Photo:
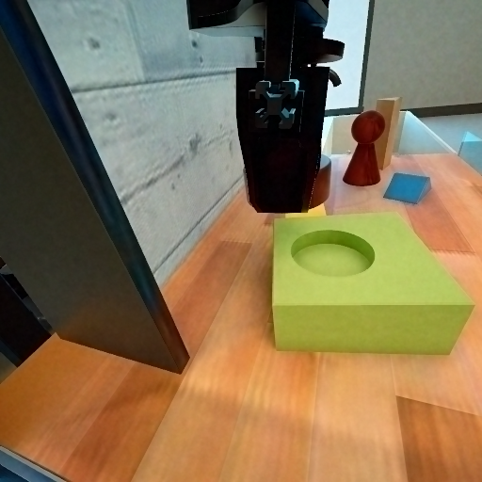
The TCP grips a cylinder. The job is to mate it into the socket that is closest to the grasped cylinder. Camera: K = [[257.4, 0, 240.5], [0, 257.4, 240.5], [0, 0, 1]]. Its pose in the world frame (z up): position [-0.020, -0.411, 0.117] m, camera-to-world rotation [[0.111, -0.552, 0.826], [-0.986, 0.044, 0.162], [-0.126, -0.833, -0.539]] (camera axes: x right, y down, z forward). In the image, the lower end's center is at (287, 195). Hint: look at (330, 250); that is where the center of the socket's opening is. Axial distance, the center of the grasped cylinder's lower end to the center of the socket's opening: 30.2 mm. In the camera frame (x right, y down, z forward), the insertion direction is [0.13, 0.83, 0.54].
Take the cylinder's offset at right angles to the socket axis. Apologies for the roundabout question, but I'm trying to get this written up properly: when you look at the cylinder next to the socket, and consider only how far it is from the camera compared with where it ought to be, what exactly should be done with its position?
Move it closer to the camera
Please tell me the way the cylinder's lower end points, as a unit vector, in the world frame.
[0.00, -0.01, -1.00]
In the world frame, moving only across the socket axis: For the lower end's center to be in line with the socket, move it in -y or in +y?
-y
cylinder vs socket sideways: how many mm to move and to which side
22 mm, right
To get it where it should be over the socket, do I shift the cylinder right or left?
right
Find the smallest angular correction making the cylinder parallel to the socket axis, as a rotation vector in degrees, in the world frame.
[1, 0, 0]
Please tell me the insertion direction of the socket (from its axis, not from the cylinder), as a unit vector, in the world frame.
[0.00, 0.00, -1.00]
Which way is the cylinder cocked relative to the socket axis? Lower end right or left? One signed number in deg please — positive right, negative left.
1
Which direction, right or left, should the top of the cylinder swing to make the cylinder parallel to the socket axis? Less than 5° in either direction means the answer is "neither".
neither
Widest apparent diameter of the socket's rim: 84 px
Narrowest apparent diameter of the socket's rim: 46 px
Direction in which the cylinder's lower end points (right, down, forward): [0.14, 0.83, 0.54]
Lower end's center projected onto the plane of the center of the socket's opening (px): (288, 244)
